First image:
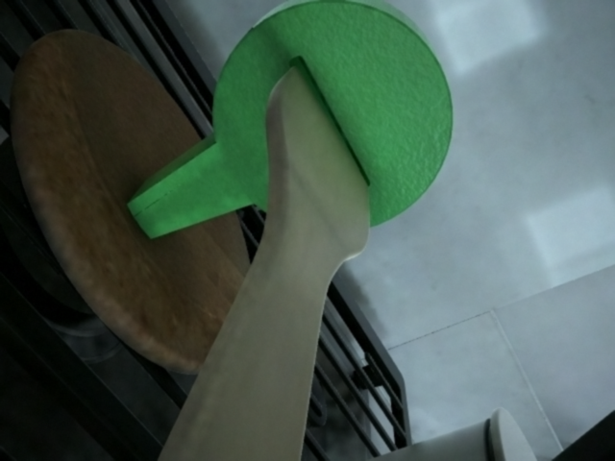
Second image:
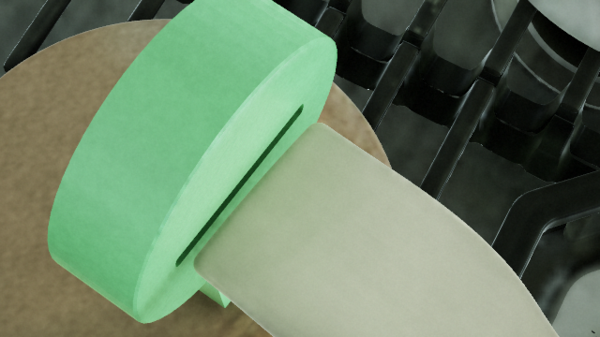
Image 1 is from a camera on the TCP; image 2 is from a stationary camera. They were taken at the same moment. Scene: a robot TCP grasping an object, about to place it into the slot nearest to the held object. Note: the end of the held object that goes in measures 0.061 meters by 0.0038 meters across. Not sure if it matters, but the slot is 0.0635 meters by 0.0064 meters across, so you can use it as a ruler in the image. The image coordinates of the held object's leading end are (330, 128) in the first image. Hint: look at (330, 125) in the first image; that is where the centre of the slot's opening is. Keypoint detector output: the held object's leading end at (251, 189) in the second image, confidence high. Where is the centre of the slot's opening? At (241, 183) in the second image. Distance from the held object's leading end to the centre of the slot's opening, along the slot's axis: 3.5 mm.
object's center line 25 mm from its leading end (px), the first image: (326, 144)
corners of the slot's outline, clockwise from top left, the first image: (286, 61), (300, 53), (371, 185), (358, 191)
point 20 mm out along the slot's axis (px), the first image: (328, 140)
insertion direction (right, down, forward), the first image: [0.09, -0.43, 0.90]
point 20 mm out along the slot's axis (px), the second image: (296, 220)
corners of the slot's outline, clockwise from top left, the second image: (303, 101), (303, 110), (176, 269), (175, 261)
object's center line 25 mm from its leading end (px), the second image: (318, 239)
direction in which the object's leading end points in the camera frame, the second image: [-0.78, -0.58, 0.23]
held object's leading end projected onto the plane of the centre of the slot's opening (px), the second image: (242, 182)
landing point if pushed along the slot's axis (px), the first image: (331, 125)

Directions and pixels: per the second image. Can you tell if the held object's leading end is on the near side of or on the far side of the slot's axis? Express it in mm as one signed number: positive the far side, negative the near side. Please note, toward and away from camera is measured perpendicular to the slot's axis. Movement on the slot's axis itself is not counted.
0.0

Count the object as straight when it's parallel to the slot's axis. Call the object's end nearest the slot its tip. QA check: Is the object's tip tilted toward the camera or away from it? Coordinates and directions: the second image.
The tip is tilted 2° away from the camera.

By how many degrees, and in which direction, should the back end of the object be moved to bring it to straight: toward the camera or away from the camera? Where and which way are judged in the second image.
2°, away from the camera

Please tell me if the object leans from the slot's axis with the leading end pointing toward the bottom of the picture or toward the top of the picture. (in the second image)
up

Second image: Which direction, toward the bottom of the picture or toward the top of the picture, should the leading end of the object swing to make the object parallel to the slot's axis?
down

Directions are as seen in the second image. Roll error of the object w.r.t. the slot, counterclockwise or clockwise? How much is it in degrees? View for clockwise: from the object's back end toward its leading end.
counterclockwise, 3°
